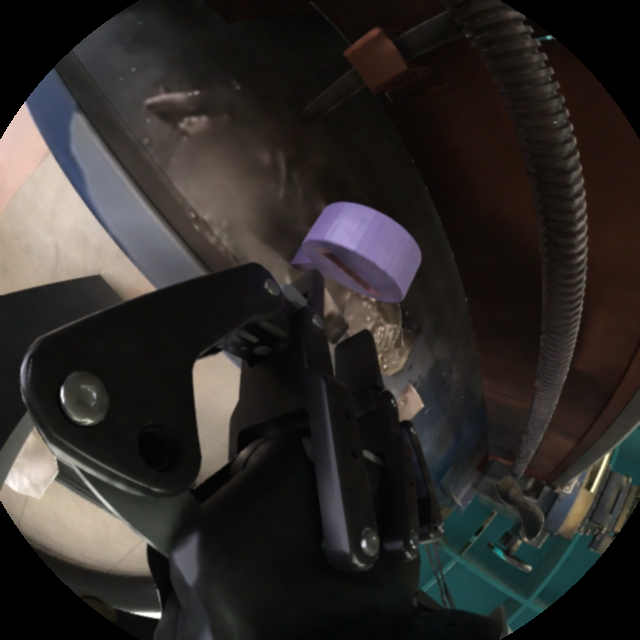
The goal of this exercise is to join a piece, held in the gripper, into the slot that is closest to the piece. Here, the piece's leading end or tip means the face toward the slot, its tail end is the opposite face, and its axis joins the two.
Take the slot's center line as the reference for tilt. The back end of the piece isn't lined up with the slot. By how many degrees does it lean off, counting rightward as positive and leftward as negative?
-11°
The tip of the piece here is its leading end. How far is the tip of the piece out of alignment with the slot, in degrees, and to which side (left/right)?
11 degrees, right
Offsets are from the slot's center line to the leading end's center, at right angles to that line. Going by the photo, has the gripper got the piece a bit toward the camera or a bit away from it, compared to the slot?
A bit toward the camera, 8.5 mm.
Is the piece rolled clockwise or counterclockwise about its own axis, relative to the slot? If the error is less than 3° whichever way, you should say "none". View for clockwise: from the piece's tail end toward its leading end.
Clockwise
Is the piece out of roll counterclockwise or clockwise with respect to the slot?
Clockwise
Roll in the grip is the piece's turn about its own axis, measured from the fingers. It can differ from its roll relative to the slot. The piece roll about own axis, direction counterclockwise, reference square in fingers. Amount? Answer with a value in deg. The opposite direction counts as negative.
-24
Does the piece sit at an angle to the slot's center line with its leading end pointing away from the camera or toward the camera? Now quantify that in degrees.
Away, 4°
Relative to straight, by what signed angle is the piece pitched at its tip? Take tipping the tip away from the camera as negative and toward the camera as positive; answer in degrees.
-4°
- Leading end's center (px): [333, 305]
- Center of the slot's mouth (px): [351, 273]
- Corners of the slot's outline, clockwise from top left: [321, 253], [331, 252], [378, 293], [367, 291]
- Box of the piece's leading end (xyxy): [312, 278, 351, 326]
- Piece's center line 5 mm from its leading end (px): [327, 312]
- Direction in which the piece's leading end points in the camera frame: [0.64, -0.75, 0.14]
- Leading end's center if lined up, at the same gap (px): [332, 307]
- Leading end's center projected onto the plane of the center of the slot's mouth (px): [353, 269]
